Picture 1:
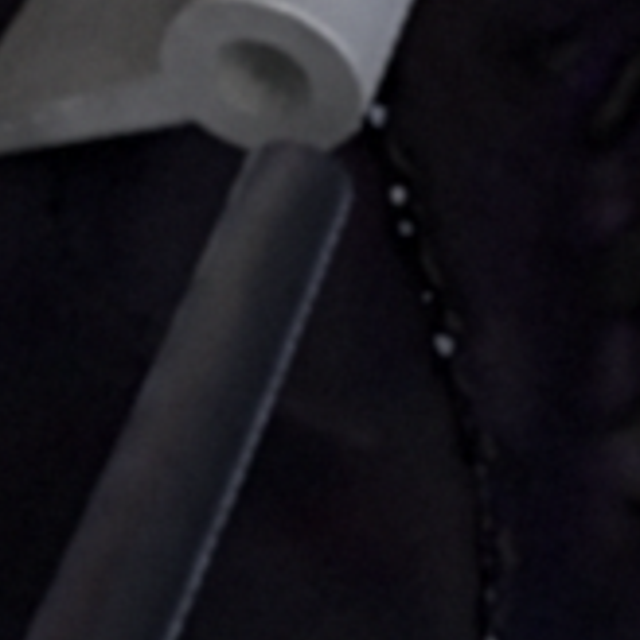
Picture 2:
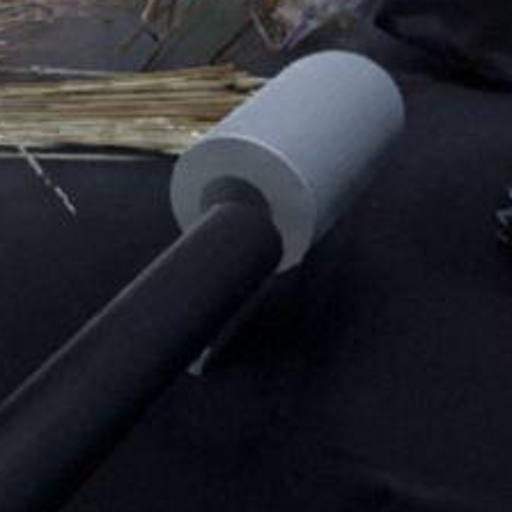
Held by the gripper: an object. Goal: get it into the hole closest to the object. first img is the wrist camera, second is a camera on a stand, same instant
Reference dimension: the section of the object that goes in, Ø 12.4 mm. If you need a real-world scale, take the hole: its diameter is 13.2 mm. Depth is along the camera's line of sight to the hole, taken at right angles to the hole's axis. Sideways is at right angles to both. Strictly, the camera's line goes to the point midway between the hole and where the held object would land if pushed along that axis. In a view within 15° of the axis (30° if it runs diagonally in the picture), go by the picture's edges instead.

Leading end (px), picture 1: x=299, y=177
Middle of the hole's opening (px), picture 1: x=260, y=80
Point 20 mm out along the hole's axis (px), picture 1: x=202, y=199
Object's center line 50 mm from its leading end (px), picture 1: x=145, y=534
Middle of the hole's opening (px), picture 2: x=234, y=212
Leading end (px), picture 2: x=240, y=241
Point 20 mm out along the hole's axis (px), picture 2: x=160, y=283
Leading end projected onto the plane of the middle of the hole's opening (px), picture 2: x=282, y=198
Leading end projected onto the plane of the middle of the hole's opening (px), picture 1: x=329, y=109

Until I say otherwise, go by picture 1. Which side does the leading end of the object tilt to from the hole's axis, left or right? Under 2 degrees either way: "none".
none

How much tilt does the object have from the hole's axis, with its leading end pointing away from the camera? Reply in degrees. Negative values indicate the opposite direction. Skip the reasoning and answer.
0
